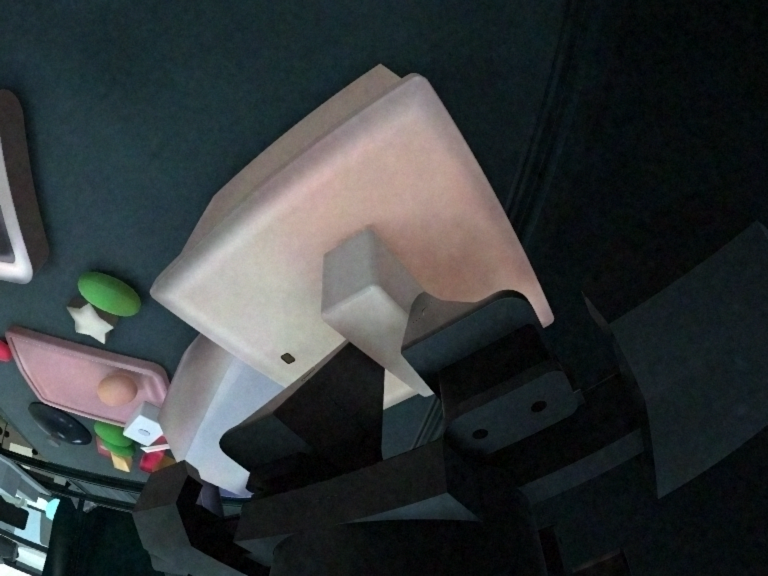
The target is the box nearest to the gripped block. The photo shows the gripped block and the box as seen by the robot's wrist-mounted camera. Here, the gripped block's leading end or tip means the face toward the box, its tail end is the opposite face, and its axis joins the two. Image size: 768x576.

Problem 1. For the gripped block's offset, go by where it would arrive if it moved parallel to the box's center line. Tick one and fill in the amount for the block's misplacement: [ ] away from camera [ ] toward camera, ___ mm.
Toward camera, 13.7 mm
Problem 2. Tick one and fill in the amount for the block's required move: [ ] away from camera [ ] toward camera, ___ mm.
Away from camera, 13.7 mm
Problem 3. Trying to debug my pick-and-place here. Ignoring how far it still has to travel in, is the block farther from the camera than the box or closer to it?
Closer
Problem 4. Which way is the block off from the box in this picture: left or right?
right
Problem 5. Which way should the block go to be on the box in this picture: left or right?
left
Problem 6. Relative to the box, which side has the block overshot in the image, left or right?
Right
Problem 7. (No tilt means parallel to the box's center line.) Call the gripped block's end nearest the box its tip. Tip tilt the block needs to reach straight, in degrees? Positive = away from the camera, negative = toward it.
+2°
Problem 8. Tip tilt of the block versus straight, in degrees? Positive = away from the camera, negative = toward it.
-2°
